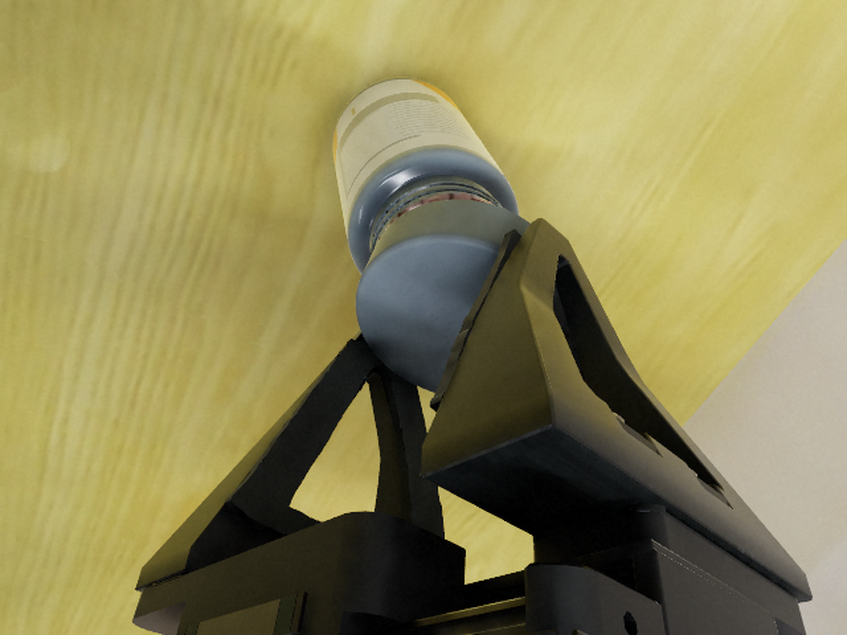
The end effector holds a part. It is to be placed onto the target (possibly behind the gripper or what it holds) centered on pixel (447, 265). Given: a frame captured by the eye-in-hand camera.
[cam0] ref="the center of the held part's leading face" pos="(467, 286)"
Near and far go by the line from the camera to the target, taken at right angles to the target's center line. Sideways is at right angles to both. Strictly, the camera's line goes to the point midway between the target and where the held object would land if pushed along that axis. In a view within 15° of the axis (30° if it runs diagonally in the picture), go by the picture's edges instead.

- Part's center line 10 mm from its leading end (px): (459, 311)
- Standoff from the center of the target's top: 11.2 mm
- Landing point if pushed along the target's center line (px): (457, 264)
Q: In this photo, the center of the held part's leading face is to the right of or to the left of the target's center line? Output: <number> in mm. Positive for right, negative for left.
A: 2.6
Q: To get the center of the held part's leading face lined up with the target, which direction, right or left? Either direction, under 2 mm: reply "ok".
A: Left
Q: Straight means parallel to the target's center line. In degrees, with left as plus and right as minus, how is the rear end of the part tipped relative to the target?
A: +24°
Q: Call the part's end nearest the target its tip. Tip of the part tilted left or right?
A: Right
